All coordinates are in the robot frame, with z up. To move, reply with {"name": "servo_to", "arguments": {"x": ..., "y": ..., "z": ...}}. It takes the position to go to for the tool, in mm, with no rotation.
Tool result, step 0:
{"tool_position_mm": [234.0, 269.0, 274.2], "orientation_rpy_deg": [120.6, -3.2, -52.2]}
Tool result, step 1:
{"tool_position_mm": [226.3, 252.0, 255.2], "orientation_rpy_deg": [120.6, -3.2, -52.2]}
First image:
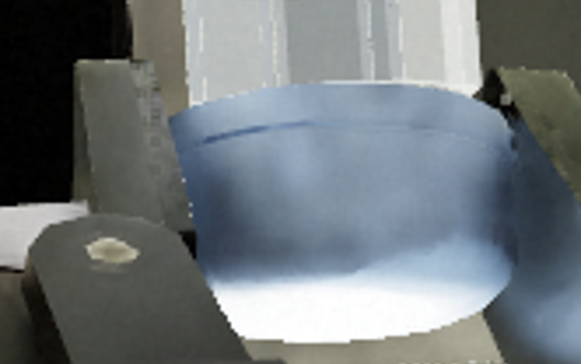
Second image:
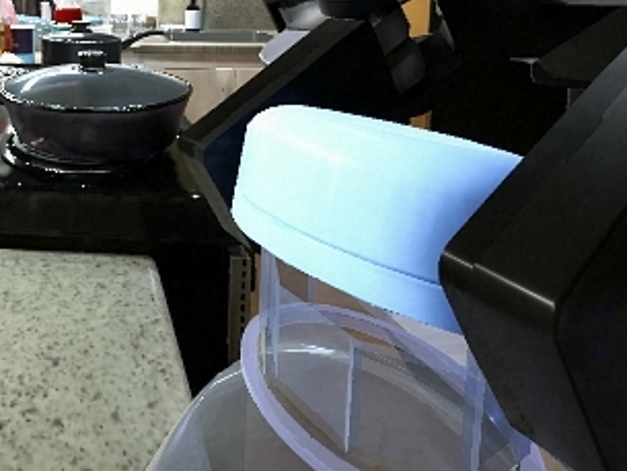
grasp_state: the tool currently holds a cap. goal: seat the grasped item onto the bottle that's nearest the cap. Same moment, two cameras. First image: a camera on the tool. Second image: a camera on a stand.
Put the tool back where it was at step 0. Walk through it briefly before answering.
Now at [226.3, 252.0, 255.2]
Move by [7.7, 17.0, 19.0]
x: 226.3 + 7.7 = 234.0
y: 252.0 + 17.0 = 269.0
z: 255.2 + 19.0 = 274.2
=> {"name": "servo_to", "arguments": {"x": 234.0, "y": 269.0, "z": 274.2}}

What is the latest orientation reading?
[120.6, -3.2, -52.2]
